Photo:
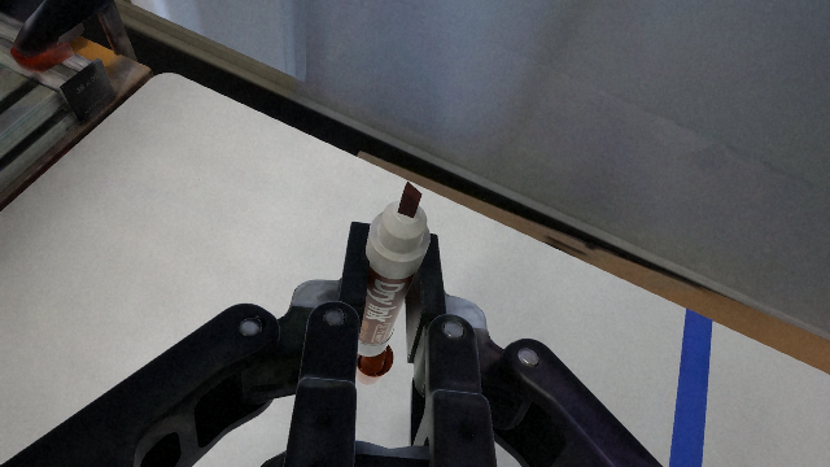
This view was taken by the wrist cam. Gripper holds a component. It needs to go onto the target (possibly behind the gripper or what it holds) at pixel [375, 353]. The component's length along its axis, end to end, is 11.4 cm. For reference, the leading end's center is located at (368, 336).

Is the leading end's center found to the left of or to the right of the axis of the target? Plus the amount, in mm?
left, 5.4 mm
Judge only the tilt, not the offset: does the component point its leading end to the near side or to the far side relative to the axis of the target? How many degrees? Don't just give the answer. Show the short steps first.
If it were straight, the component would be seen about 19° from end-on
It's seen about 18° from end-on
Its rear end leans 19 - 18 = 1° to the near side, so its leading end points to the far side
Final answer: far side, 1°
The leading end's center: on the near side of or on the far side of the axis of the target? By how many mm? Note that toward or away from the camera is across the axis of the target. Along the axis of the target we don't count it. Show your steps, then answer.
Leading end at (368, 336), target at (375, 353)
Gap along the axis ≈ 8.4 mm
Pushed straight on, it lands at (367, 342)
Its miss has a component of 7.6 px to the far side
Scale that way ≈ 2.18 px/mm
Offset = 7.6 / 2.18 = 3.5 mm
Final answer: far side, 3.5 mm
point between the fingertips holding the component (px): (389, 251)
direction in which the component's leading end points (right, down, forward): [-0.18, 0.49, 0.86]
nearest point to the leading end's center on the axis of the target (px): (377, 348)
